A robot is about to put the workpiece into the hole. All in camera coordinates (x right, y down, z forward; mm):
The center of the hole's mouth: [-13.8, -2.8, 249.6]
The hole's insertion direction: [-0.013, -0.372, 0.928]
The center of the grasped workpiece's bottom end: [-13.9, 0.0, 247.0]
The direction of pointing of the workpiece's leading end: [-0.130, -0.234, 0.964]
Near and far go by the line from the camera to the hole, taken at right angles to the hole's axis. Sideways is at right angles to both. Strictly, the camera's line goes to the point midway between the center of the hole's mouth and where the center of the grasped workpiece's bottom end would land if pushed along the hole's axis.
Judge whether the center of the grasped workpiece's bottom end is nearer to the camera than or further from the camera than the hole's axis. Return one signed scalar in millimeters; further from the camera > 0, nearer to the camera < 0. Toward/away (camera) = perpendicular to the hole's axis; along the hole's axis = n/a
1.7
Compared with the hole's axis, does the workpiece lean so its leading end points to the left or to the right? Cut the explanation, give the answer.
left
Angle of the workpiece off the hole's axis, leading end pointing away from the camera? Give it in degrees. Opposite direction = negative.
9
